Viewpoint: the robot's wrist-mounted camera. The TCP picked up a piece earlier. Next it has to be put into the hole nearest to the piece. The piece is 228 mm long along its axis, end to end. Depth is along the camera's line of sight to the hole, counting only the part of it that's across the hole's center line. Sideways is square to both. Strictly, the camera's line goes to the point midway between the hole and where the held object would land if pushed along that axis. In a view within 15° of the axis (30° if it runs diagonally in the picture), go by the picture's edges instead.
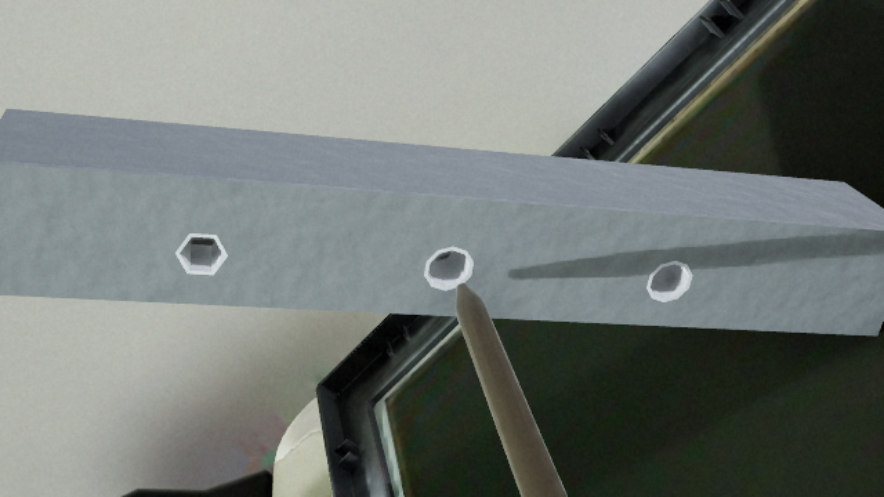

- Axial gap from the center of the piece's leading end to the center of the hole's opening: 5 mm
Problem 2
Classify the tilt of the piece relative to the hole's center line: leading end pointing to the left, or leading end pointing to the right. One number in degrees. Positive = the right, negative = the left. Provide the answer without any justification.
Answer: +1
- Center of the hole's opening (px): (449, 268)
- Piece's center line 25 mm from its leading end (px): (487, 351)
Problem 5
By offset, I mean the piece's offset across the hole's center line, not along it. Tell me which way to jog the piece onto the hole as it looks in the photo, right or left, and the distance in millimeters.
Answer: Left, 1 millimeter
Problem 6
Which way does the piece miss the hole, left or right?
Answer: right
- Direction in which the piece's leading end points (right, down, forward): [-0.15, -0.37, 0.92]
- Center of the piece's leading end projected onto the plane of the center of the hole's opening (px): (456, 277)
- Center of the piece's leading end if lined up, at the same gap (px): (454, 280)
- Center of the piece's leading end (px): (462, 288)
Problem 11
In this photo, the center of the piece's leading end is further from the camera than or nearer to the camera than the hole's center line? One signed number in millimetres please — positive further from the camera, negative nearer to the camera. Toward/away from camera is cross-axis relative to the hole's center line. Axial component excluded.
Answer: +2
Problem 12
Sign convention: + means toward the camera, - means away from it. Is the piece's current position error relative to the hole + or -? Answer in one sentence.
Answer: The error is -.
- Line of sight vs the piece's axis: 26 degrees
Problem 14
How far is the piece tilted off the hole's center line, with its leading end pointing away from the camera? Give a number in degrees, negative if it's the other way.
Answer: +4
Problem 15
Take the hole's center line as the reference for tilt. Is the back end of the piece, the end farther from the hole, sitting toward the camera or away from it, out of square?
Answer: Toward the camera
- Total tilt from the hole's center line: 5 degrees
